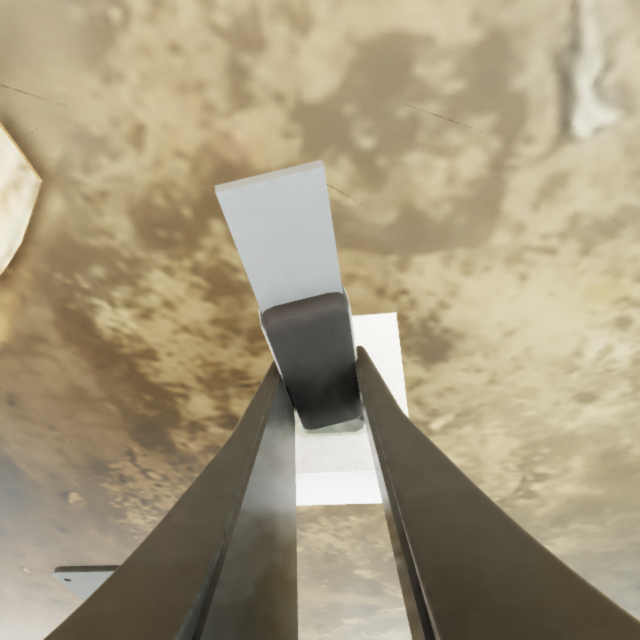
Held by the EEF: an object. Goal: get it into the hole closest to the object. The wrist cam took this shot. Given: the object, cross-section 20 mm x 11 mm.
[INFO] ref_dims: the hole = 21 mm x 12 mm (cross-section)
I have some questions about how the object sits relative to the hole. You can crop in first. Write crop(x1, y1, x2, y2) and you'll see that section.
crop(240, 240, 470, 470)
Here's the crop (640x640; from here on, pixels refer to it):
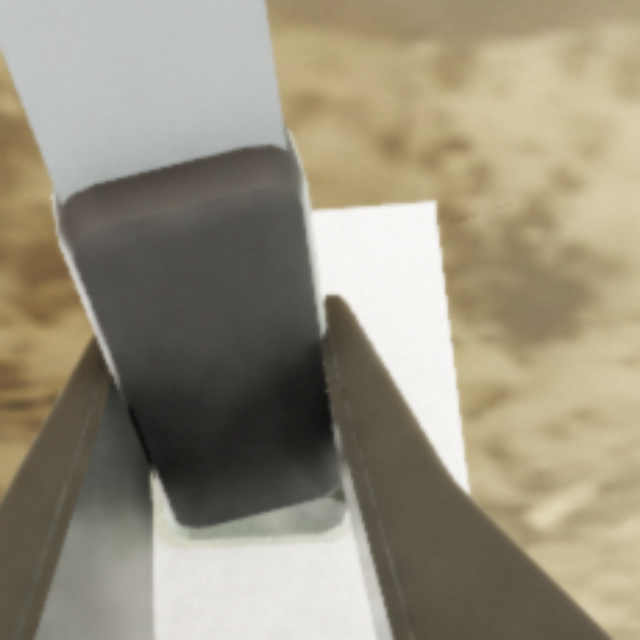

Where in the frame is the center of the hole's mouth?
(255,487)

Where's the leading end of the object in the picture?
(254,480)

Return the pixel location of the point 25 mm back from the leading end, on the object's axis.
(224,364)

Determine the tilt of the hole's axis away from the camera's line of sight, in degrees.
27

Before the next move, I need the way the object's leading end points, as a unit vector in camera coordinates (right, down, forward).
[0.14, 0.61, 0.78]

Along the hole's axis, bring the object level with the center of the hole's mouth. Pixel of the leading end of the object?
(257,491)

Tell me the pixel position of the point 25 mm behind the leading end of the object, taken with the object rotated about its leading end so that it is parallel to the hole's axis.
(222,363)

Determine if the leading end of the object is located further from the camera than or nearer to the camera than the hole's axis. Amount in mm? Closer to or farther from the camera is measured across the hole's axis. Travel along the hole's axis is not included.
0.6 mm nearer

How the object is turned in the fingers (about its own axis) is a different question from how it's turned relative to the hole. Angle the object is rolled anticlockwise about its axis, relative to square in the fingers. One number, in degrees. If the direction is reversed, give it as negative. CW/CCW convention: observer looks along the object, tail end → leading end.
7

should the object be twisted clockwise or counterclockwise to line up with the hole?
clockwise

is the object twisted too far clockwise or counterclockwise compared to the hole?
counterclockwise
